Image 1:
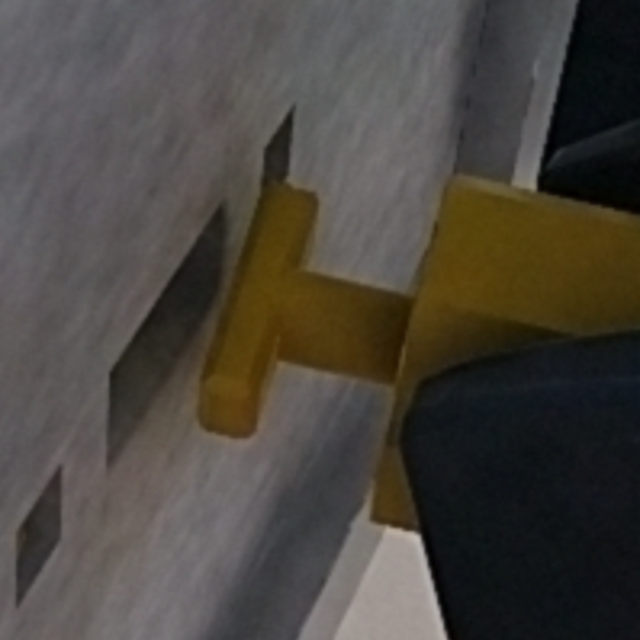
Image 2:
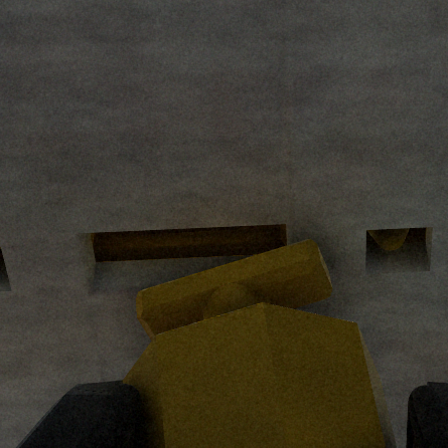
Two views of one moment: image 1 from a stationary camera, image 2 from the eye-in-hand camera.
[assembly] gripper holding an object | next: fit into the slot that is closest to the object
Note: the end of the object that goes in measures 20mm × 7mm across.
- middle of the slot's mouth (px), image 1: (169, 331)
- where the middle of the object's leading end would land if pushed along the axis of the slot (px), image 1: (193, 290)
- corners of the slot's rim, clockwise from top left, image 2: (81, 237), (285, 228), (287, 282), (92, 292)
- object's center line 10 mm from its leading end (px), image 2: (243, 355)

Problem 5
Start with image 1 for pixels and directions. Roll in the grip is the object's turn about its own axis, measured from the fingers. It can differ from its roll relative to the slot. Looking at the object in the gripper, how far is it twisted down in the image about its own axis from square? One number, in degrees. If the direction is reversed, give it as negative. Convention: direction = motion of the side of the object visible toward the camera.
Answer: +16
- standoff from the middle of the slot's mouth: 2.9 mm
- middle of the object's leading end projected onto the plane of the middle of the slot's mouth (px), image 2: (232, 257)
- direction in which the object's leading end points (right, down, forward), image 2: [-0.19, -0.65, 0.73]

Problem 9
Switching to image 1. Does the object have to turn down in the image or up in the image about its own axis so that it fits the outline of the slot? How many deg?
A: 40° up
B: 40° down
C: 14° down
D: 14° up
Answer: D
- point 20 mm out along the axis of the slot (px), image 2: (179, 418)
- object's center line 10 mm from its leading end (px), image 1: (362, 332)
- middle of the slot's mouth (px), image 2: (187, 260)
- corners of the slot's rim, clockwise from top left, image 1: (225, 201), (218, 293), (109, 468), (113, 373)

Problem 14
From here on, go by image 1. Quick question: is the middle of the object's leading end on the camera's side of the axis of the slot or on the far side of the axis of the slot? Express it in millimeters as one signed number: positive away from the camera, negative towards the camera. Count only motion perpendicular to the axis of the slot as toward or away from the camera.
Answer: +3.6
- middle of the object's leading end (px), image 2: (232, 277)
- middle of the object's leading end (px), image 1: (230, 301)

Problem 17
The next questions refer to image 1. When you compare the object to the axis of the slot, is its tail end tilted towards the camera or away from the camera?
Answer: away

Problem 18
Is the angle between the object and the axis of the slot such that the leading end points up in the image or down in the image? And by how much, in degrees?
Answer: down, 2°

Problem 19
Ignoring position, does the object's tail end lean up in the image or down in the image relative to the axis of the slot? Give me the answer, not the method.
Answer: up
